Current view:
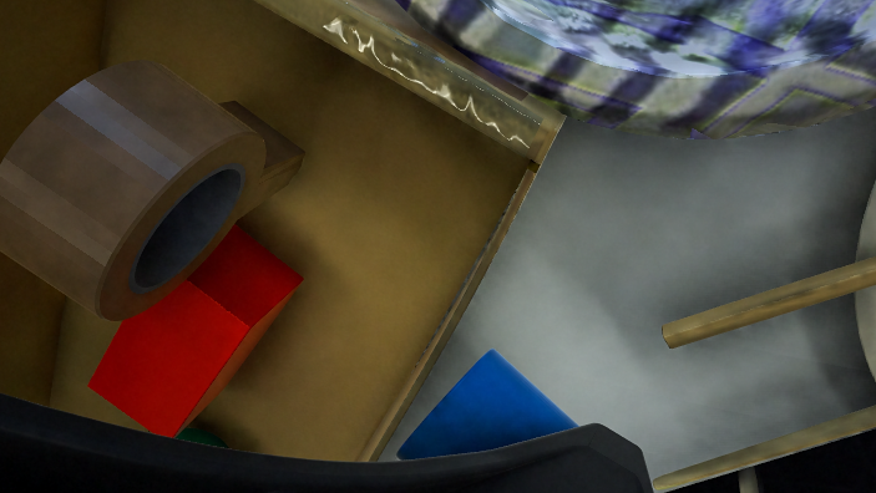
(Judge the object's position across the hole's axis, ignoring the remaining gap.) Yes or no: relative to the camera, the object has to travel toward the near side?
No
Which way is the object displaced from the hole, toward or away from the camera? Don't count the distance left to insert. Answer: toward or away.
toward
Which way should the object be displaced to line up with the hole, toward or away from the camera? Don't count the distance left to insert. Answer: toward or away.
away
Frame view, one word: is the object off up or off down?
up
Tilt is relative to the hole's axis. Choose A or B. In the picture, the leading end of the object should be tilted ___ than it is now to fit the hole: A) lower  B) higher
A
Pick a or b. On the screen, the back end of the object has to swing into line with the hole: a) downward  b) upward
b
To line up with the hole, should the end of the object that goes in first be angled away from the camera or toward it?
toward
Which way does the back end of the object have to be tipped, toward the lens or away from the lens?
Away from the lens
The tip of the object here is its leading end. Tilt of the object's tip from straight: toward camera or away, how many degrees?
Away, 10°
